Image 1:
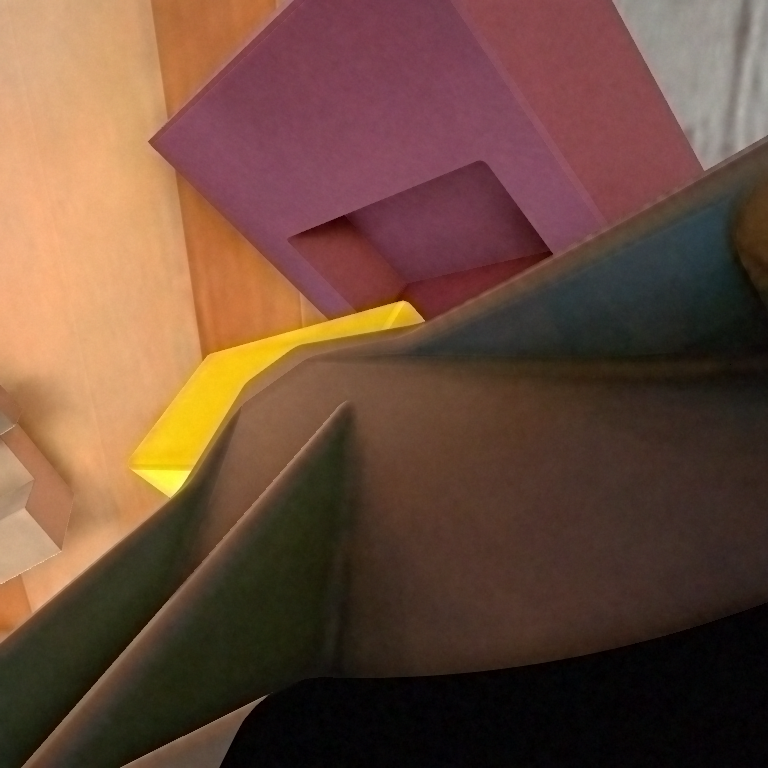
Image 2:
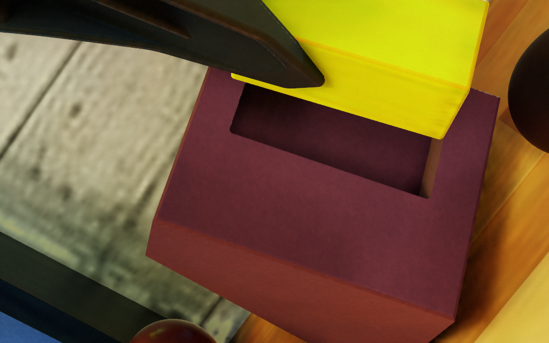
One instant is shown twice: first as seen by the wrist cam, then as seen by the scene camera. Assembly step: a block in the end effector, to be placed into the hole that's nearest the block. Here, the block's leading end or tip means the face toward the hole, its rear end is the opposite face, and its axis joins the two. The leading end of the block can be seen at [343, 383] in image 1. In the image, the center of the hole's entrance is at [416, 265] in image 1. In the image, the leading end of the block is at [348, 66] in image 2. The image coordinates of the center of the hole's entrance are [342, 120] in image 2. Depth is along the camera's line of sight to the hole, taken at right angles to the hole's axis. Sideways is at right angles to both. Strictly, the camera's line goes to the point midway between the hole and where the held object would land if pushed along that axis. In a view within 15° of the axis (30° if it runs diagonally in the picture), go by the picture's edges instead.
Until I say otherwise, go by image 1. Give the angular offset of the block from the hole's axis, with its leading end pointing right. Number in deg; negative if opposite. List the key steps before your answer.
Leading end at [343, 383]
10 mm back along its center line: [316, 428]
If it were straight, that would be at [314, 428]
The difference has a component of 1.0 px right
At about 5.83 px/mm, that's 1.0 / 5.83 = 0.2 mm
Its rear end leans asin(0.2 / 10) = 1° that way, so its leading end points left
Final answer: -1
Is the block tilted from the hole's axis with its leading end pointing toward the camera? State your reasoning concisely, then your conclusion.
Leading end at [343, 383]
10 mm back along its center line: [316, 428]
If it were straight, that would be at [314, 428]
The difference has a component of 1.4 px toward the camera
At about 1.67 px/mm, that's 1.4 / 1.67 = 0.8 mm
Its rear end leans asin(0.8 / 10) = 5° that way, so its leading end points away from the camera
Final answer: no
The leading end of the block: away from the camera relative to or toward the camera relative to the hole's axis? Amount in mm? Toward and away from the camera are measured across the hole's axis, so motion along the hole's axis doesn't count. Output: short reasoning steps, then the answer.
Image 1: leading end at [343, 383], hole at [416, 265]
Image 2: leading end at [348, 66], hole at [342, 120]
Let g be the gap along the axis, d the offset away from image 1's camera, and s the offset to the right in image 1
s ≈ 0.4 mm
In image 1 it looks 24.3 mm out along the axis: 0.84 g + 0.54 d = 24.3
In image 2 it looks -5.6 mm across the axis (right is positive): 0.79 d - 0.61 s = -5.6
Solving: g = 33.3 mm, d = -6.8 mm
Final answer: toward, 6.8 mm
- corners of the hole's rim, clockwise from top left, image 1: [285, 238], [483, 158], [587, 300], [375, 331]
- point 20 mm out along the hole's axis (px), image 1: [369, 339]
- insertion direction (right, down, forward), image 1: [0.48, -0.79, 0.39]
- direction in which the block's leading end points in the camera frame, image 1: [0.44, -0.77, 0.47]
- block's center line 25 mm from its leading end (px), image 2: [364, 17]
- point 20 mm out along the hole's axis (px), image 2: [359, 89]
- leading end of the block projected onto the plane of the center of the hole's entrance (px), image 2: [321, 120]
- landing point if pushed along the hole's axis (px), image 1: [428, 250]
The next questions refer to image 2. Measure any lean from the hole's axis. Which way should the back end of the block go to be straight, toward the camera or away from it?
Away from the camera, by 2°.
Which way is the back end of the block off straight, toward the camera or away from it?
Toward the camera, by 2°.
